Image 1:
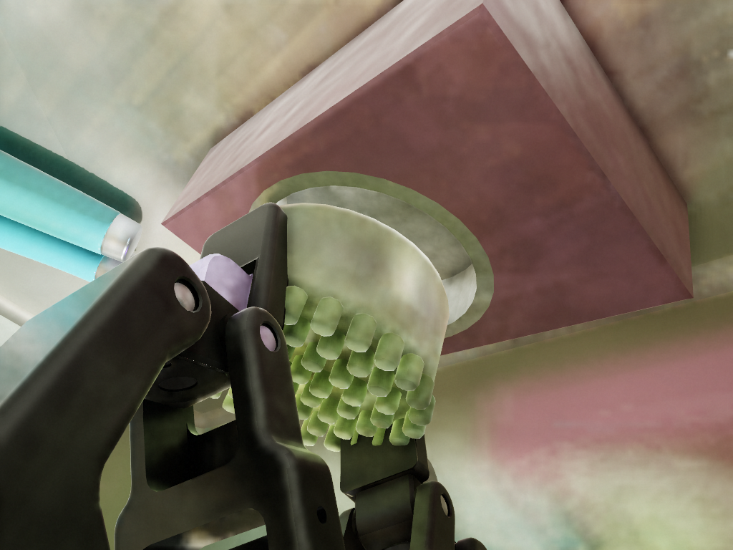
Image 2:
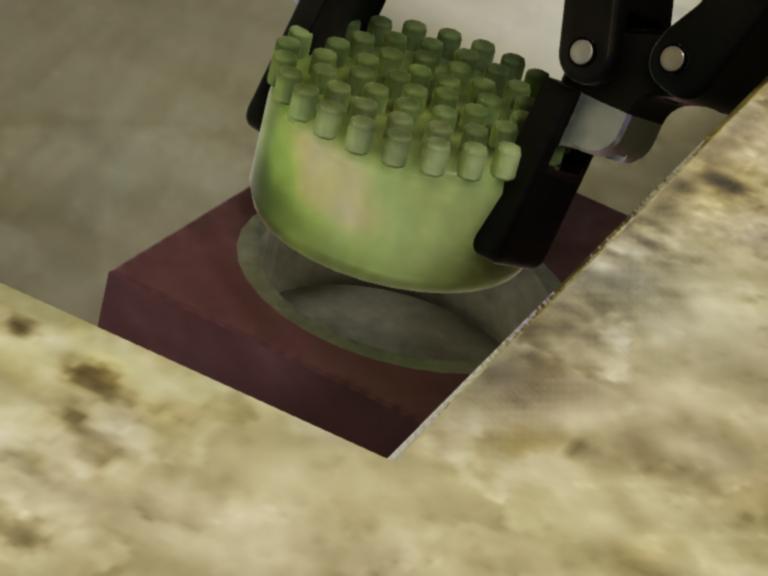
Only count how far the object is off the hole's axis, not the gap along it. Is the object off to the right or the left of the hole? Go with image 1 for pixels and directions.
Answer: It's off to the left.

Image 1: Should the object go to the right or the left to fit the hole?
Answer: It should go to the right.

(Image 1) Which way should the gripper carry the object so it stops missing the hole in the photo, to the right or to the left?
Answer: It should carry it to the right.

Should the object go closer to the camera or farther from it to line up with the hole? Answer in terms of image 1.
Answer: Farther

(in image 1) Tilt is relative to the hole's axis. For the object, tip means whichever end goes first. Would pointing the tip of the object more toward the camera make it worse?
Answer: No

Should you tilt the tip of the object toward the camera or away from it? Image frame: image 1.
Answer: toward

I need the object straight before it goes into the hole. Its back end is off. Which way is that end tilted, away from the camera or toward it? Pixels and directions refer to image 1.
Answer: Toward the camera.
